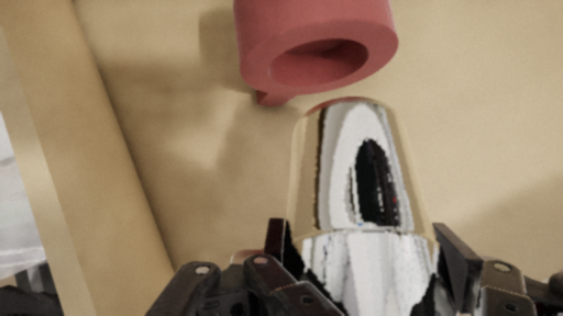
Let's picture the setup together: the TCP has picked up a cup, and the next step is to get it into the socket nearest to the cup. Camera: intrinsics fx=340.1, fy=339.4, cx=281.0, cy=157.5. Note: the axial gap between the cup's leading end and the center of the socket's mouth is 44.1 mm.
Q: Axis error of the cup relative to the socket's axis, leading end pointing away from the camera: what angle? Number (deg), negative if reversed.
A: 22
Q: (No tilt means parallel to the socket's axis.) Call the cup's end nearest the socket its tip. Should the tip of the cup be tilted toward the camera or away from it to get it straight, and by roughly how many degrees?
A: Toward the camera, 22°
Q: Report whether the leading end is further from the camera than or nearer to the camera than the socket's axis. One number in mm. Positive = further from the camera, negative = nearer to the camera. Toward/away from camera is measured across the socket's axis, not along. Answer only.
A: -12
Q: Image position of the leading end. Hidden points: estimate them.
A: (346, 128)
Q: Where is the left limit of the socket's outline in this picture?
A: (269, 76)
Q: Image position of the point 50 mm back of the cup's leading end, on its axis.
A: (354, 215)
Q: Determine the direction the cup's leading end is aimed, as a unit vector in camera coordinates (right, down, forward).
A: [0.03, -0.85, 0.52]
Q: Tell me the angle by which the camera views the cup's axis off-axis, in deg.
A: 54°
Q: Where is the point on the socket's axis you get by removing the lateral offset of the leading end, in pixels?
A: (329, 136)
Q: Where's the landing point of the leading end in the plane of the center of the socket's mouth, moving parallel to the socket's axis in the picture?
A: (333, 52)
